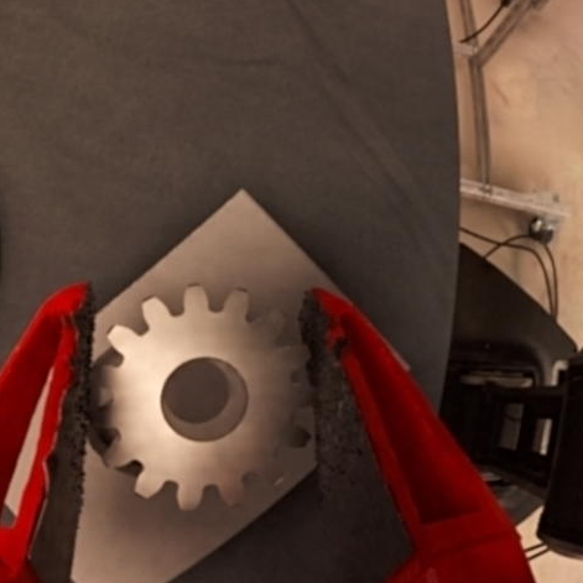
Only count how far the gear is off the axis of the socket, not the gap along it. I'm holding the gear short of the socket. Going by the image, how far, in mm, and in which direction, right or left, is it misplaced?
10.4 mm, right
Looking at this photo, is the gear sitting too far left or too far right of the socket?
It's sitting too far right.
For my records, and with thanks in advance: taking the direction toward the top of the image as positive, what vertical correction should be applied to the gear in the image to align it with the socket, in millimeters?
-6.9 mm
